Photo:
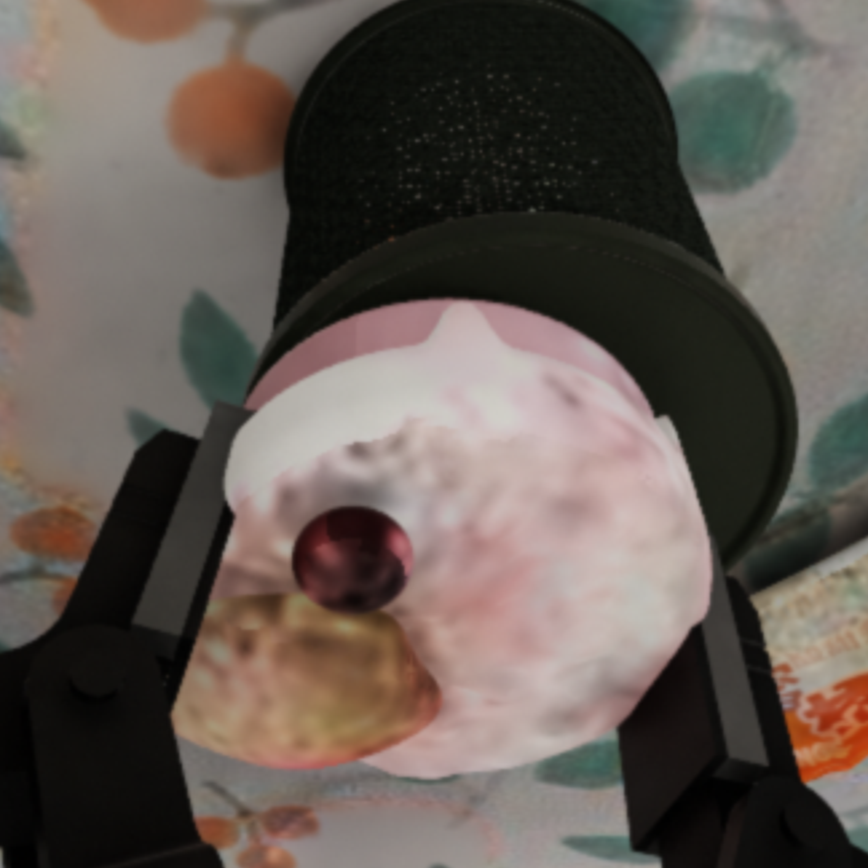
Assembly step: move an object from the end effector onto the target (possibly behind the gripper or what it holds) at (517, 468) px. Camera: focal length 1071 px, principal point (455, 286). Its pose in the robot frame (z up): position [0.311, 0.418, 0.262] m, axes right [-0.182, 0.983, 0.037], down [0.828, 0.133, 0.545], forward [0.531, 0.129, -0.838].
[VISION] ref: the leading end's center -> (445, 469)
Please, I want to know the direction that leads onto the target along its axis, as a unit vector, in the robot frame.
[0.00, 0.00, -1.00]

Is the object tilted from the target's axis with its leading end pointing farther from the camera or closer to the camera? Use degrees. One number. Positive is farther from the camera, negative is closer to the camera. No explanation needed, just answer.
0

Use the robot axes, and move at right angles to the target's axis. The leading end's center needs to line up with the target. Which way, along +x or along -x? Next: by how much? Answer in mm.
1.9 mm +x

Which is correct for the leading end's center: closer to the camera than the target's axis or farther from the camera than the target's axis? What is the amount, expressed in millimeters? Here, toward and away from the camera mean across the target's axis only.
4.7 mm closer

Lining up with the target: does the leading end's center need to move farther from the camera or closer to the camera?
Farther

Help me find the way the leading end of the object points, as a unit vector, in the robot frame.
[0.00, 0.00, -1.00]

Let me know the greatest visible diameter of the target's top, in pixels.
532

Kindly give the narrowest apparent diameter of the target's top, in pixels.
397

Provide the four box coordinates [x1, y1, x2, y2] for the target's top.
[251, 241, 780, 641]

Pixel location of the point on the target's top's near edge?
(504, 240)

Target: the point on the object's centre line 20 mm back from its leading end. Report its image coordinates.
(449, 575)

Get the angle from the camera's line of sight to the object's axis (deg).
43

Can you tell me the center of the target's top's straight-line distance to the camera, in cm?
16.4 cm

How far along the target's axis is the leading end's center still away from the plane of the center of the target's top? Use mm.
4.2 mm

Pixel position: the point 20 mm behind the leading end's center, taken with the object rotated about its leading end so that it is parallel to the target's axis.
(450, 575)

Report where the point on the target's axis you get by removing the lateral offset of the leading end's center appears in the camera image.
(520, 487)

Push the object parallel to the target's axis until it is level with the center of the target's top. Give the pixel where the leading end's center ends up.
(444, 450)
